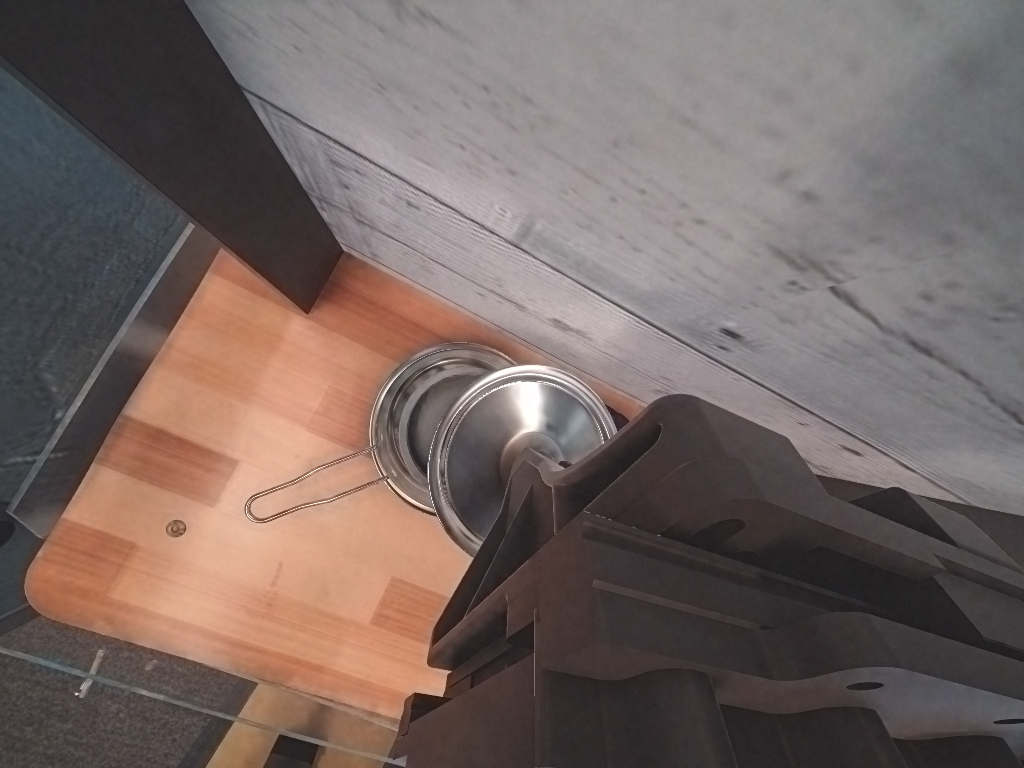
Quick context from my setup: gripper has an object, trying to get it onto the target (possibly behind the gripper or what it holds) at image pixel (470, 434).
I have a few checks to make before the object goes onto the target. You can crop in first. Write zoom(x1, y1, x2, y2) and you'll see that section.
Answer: zoom(250, 230, 690, 670)
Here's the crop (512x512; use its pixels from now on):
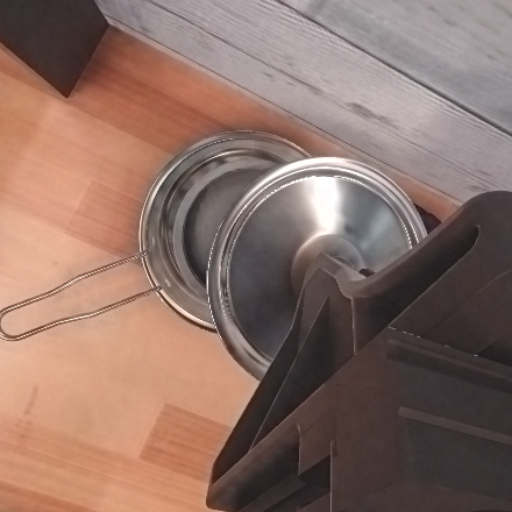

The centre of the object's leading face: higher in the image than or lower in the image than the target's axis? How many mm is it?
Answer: 13.9 mm lower

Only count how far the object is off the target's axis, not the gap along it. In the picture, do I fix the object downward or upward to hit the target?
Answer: Fix it upward in the picture.

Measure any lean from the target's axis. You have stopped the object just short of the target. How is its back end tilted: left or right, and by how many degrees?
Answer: Right, 4°

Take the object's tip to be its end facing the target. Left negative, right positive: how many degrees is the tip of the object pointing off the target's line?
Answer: -4°

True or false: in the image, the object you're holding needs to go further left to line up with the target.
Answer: True

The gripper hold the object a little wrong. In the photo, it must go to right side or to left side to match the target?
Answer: Left side

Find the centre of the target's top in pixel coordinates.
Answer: (256, 238)

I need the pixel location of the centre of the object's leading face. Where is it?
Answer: (325, 272)

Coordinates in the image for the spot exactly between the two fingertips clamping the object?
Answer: (336, 268)

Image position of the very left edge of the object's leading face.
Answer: (222, 278)

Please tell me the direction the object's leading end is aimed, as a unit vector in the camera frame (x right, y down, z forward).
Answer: [-0.26, 0.04, 0.96]

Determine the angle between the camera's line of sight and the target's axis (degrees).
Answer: 8

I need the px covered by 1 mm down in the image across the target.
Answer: 2.4

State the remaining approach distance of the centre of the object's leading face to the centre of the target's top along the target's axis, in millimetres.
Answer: Unclear from nearly end-on: about 0 to 19 mm. A side view would help.

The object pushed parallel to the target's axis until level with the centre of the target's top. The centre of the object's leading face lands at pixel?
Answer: (320, 269)
